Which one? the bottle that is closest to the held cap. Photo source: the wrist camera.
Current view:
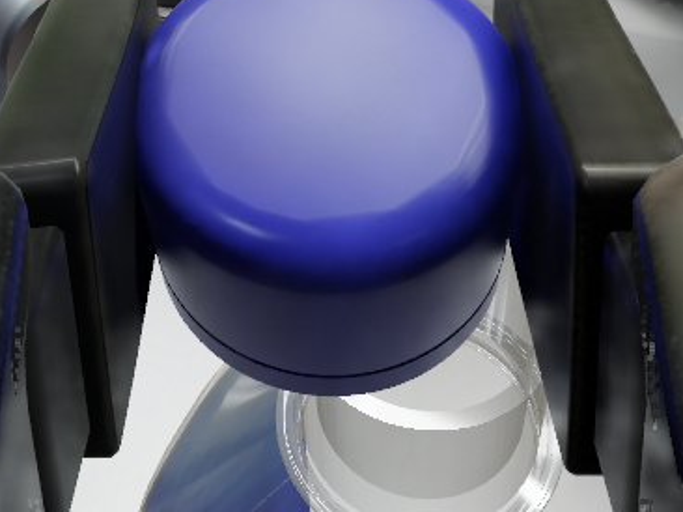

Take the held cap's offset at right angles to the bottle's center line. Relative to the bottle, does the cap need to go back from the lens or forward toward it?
Back from the lens, 2.7 mm.

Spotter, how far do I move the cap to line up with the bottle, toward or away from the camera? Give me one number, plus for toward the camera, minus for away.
-2.7 mm

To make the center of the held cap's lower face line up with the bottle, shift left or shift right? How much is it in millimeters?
8.7 mm right

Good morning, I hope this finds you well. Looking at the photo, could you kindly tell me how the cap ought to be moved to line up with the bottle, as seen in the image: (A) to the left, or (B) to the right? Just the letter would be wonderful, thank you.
B

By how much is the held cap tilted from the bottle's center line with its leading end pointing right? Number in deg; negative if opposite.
-1

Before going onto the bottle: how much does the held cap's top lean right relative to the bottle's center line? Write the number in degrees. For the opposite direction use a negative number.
+1

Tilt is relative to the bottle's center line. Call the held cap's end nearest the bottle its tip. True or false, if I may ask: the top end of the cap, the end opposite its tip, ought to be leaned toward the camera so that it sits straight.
False

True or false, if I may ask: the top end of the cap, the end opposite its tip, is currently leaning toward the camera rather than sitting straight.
True

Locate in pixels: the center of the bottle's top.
(424, 306)

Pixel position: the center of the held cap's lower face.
(327, 229)

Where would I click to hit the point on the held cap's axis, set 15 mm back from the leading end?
(324, 134)

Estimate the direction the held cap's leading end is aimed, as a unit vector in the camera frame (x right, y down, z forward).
[0.10, 0.65, 0.75]

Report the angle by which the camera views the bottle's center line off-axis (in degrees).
33

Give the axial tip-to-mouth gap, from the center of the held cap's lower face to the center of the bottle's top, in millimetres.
15.5

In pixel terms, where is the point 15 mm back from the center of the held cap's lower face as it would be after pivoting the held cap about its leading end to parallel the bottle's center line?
(321, 114)

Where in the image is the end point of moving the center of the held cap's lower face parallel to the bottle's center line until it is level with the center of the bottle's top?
(332, 327)
